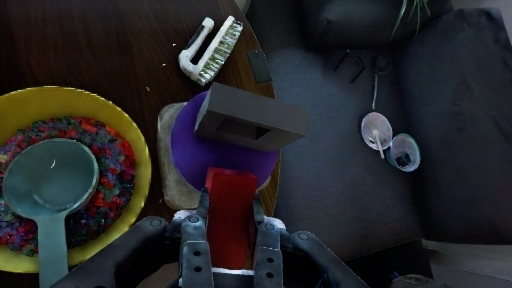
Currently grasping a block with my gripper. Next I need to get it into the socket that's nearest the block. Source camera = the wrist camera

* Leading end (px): [231, 172]
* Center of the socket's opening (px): [241, 130]
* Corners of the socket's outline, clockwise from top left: [224, 117], [271, 129], [256, 140], [214, 130]
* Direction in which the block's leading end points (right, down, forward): [0.15, -0.99, -0.02]
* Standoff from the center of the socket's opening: 30.4 mm
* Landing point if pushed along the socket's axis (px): [239, 129]
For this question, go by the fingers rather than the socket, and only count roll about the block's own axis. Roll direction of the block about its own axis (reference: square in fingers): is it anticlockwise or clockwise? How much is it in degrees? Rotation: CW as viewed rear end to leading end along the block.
Clockwise, 9 deg
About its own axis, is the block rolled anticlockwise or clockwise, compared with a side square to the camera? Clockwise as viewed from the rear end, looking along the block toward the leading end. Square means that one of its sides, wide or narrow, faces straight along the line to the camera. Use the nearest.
Clockwise
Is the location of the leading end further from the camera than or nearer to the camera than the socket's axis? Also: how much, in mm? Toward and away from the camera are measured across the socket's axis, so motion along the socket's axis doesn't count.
Can't tell exactly from this view: somewhere between 6.0 mm nearer and 4.0 mm further. A closer look or another angle would help.
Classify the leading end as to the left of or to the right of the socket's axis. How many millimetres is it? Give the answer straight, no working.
Left, 1.7 mm
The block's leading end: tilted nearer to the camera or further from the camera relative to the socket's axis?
Nearer
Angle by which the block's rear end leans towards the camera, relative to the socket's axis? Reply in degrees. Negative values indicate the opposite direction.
-16
